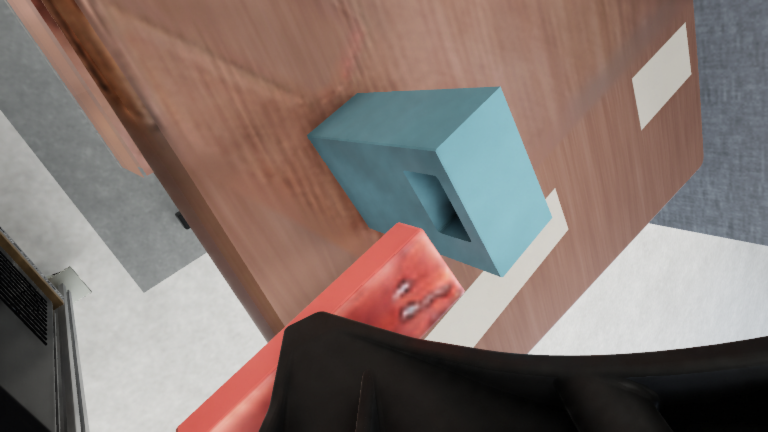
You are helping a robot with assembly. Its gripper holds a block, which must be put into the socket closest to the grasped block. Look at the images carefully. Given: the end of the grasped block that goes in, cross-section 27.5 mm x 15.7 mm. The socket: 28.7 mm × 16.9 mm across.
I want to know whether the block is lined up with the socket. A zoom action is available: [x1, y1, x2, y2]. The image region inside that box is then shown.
[270, 150, 540, 420]
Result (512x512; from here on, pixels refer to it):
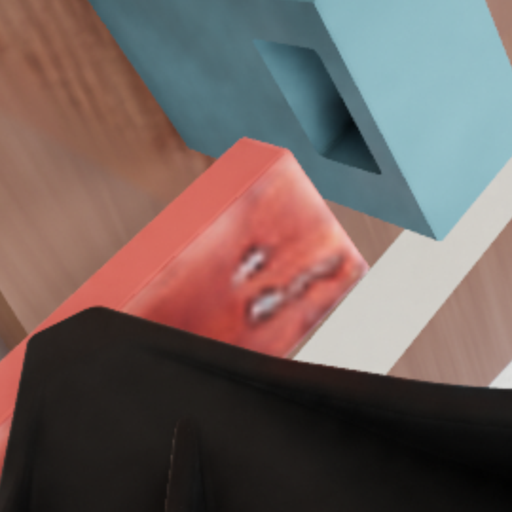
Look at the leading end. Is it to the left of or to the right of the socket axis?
right
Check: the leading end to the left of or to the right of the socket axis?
right
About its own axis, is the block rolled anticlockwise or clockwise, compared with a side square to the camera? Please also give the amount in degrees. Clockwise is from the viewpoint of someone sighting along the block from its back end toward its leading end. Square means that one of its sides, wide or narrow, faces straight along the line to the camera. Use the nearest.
clockwise, 31 degrees
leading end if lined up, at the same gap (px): (267, 159)
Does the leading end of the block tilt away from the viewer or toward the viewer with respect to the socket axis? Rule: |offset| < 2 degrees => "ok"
toward
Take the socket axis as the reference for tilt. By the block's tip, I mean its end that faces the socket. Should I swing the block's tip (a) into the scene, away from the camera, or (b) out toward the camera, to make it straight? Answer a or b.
a
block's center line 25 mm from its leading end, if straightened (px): (207, 310)
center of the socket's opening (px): (317, 107)
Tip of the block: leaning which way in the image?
Right
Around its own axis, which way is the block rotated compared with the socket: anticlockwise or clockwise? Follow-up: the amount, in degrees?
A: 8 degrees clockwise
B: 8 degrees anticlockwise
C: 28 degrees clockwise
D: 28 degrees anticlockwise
B
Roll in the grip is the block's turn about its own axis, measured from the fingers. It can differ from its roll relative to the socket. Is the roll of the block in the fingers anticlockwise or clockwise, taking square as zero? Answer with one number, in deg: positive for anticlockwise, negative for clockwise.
11
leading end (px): (308, 200)
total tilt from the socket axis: 4 degrees
